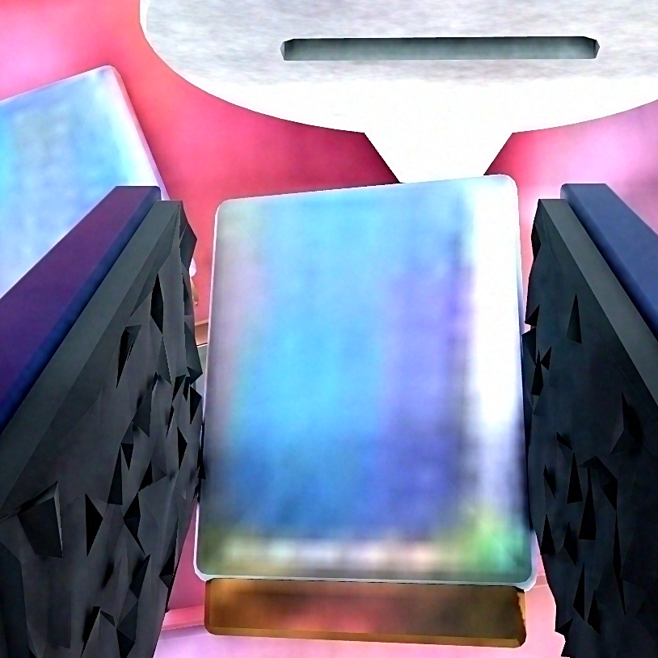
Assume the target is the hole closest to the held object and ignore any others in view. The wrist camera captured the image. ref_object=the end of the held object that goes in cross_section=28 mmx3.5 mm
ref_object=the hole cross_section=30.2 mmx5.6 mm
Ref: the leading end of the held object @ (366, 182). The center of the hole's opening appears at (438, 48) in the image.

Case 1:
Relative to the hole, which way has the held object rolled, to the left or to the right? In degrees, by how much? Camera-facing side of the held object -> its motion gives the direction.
Left, 3°

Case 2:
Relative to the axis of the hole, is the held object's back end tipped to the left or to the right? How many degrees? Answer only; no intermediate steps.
Right, 2°

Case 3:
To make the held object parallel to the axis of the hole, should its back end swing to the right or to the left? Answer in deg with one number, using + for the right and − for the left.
-2

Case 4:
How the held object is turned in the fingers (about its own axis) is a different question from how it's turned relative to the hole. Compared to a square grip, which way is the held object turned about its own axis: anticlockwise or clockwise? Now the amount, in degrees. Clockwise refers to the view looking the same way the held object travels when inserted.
Anticlockwise, 7°

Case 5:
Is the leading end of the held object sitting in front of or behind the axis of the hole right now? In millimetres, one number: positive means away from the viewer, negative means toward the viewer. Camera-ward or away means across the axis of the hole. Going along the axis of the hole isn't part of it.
-2.4

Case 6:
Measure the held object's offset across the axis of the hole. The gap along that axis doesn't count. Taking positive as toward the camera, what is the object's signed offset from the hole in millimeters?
+2.4 mm

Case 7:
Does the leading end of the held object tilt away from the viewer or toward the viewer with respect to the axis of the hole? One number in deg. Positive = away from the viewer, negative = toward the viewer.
11

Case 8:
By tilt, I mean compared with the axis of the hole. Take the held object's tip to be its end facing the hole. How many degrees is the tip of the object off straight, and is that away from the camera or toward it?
11°, away from the camera
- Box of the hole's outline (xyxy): [282, 36, 600, 60]
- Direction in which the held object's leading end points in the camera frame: [0.01, -0.95, 0.31]

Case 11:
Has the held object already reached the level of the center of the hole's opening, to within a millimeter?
No
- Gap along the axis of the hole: 13.8 mm
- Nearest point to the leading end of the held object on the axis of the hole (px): (435, 190)
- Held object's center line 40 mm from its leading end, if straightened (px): (356, 631)
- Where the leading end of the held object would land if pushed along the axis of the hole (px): (370, 38)
